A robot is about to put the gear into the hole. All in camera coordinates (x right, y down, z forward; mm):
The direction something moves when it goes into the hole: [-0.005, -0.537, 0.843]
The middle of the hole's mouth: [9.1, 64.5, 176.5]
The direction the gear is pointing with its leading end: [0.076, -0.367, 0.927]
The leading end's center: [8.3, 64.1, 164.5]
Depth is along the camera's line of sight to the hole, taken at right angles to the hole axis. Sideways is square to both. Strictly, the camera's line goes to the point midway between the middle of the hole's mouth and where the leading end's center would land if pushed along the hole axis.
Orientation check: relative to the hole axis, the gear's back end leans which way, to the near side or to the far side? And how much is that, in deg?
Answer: Near side, 11°

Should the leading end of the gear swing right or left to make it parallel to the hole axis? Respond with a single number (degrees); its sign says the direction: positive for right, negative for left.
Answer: -4

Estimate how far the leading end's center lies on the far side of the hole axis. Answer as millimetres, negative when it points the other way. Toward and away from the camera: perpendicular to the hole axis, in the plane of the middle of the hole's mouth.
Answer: -7
